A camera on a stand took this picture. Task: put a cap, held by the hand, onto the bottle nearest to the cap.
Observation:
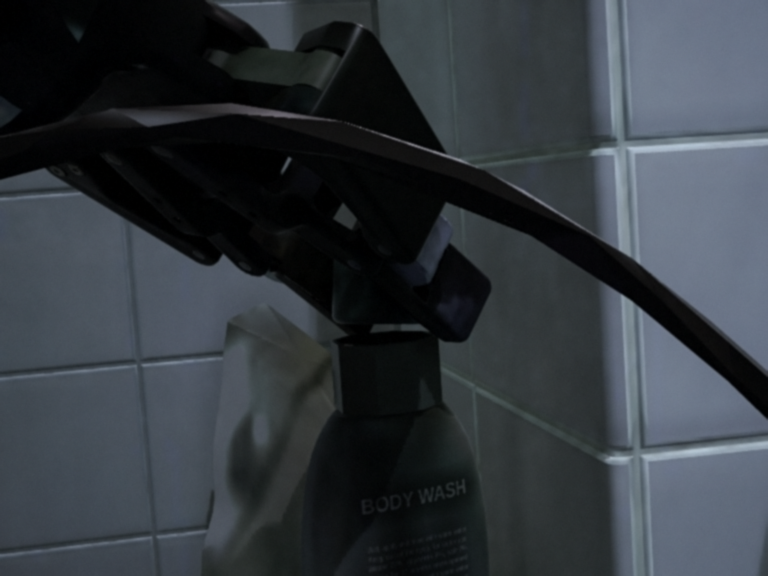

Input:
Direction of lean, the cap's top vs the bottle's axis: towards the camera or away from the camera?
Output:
away
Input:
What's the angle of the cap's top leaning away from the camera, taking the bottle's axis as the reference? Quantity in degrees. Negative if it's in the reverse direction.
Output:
+6
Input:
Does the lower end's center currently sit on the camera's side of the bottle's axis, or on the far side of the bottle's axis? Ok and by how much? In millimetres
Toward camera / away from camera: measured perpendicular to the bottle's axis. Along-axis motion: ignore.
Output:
Can't tell exactly from this view: somewhere between 2.0 mm to the far side and 12.0 mm to the far side. A closer look or another angle would help.
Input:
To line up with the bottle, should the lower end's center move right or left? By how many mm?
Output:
left, 3.5 mm
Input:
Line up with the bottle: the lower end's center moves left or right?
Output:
left
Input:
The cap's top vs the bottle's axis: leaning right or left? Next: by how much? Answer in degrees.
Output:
right, 5 deg
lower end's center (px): (394,324)
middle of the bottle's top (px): (383,337)
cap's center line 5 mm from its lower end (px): (394,306)
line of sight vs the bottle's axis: 83 deg
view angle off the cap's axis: 89 deg
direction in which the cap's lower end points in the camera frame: [-0.02, 1.00, -0.01]
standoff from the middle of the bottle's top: 3.2 mm
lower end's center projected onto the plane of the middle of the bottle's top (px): (395,334)
